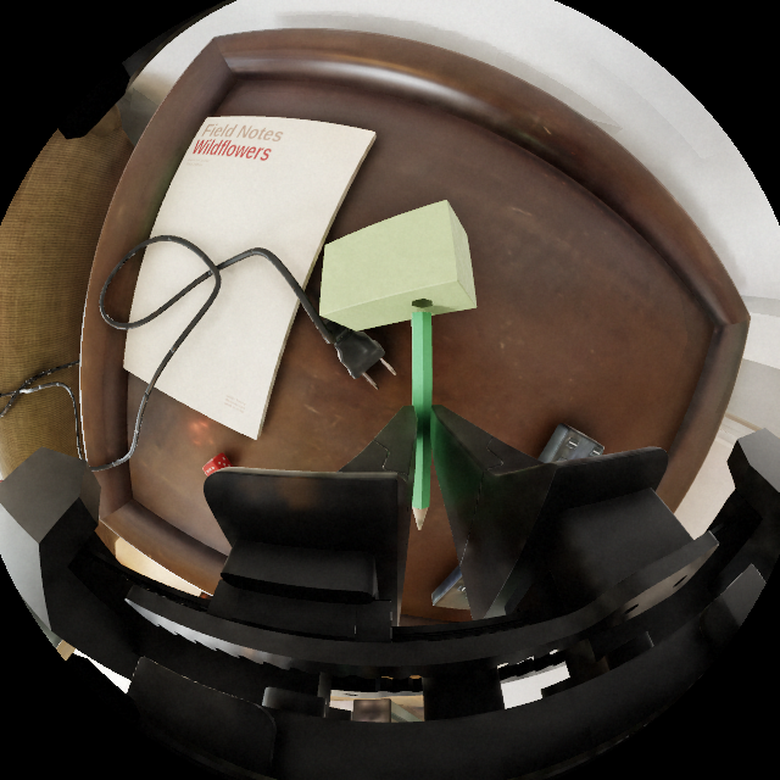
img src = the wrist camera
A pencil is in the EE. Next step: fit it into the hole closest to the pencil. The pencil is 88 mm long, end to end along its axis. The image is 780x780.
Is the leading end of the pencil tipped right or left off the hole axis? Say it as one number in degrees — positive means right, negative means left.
1
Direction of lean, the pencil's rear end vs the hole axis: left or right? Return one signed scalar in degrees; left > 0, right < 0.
1
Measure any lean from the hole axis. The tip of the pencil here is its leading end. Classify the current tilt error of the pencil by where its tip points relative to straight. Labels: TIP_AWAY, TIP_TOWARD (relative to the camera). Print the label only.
TIP_TOWARD
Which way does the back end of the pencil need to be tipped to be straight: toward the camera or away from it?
The back end needs to be tipped toward the camera.
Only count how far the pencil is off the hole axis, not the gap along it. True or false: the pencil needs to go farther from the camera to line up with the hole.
False
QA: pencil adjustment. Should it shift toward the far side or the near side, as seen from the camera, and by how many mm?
Near side, 3.3 mm
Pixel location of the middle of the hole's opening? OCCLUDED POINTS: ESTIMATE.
(422, 303)
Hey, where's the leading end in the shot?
(421, 312)
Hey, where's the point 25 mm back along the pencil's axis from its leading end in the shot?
(422, 381)
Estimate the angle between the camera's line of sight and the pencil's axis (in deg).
82
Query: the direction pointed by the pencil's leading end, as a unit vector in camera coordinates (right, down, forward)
[-0.01, -0.99, -0.12]
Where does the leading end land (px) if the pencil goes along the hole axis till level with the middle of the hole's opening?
(421, 307)
